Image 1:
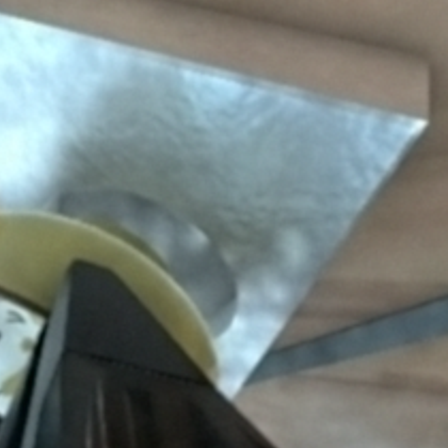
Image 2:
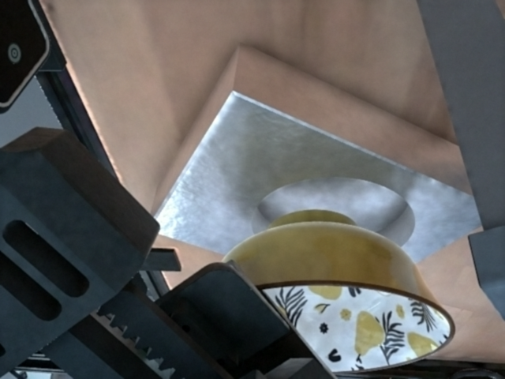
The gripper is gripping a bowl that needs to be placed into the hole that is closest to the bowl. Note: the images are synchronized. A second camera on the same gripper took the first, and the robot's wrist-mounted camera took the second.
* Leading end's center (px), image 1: [112, 267]
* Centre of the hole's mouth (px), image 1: [127, 278]
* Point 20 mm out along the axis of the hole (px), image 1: [105, 316]
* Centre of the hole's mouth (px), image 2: [331, 227]
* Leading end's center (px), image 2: [312, 234]
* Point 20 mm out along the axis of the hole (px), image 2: [331, 260]
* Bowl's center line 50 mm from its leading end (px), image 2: [316, 325]
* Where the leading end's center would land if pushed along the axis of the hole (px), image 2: [312, 227]
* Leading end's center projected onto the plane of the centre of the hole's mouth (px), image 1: [117, 260]

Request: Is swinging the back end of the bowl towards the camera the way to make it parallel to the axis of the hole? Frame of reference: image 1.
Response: Yes

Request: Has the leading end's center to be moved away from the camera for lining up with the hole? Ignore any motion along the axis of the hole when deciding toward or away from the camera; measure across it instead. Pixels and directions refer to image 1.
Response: Yes

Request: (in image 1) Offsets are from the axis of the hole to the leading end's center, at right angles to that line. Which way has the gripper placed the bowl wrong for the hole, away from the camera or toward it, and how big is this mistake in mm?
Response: Toward the camera, 6.7 mm.

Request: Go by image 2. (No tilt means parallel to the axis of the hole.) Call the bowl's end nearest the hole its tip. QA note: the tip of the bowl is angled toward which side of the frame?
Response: Left

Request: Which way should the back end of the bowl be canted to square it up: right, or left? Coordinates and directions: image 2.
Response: It should be canted left.

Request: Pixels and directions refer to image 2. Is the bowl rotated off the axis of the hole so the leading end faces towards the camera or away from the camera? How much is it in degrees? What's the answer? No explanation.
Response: Towards, 1.8°

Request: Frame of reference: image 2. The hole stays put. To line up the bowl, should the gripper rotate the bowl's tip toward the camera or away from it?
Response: Rotate the tip 1.8° away from the camera.
